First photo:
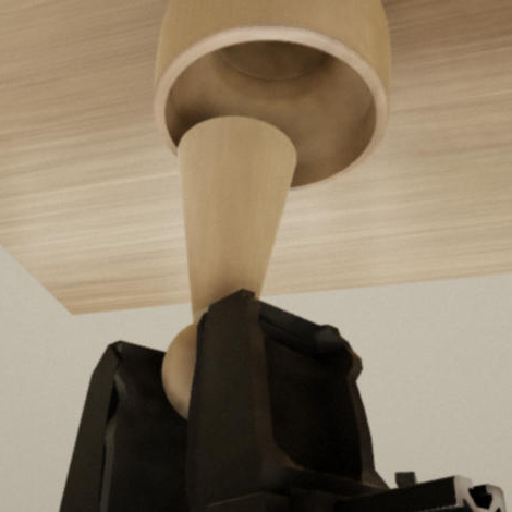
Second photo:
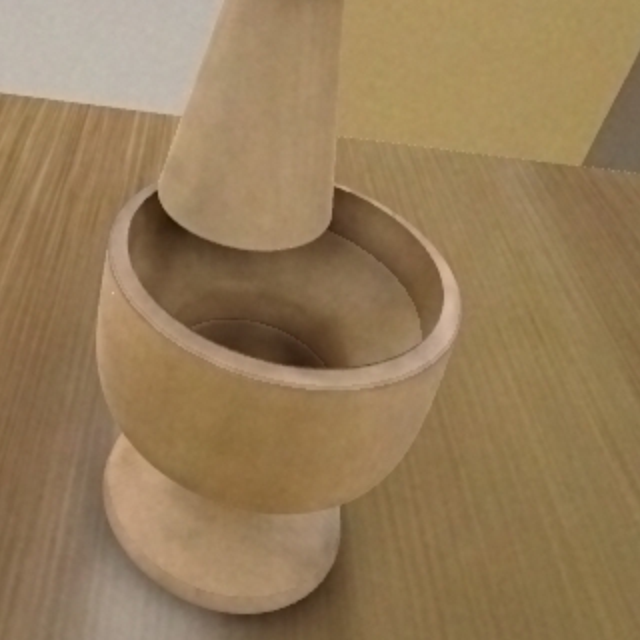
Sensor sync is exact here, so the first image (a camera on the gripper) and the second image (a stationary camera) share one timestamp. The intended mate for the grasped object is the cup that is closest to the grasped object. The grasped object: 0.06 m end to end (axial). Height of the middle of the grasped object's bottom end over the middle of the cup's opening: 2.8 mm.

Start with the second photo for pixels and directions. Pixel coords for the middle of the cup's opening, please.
(279, 255)
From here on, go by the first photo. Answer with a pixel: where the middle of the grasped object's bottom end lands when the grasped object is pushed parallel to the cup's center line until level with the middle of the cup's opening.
(237, 145)
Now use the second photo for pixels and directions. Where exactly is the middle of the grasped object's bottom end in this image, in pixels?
(242, 199)
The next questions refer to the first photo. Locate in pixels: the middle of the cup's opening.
(269, 121)
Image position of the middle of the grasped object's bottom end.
(236, 156)
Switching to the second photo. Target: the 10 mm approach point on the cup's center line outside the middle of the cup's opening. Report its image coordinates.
(295, 196)
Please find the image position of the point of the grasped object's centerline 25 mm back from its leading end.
(276, 38)
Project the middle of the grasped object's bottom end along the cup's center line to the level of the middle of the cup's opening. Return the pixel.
(239, 214)
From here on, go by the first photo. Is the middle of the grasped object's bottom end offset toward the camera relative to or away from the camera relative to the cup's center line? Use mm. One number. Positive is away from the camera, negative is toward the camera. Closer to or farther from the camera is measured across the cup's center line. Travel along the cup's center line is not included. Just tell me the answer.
8.0
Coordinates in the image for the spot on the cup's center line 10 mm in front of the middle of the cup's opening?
(267, 160)
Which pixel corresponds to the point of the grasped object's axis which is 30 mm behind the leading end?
(226, 279)
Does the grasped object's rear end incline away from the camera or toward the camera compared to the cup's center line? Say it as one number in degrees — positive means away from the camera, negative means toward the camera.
1
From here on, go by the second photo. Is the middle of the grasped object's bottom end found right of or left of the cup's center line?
left
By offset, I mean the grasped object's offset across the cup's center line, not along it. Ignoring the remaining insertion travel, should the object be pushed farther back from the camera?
No.
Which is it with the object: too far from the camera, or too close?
Too far from the camera, 7.5 mm.
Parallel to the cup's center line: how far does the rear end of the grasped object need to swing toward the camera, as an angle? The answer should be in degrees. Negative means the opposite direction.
0
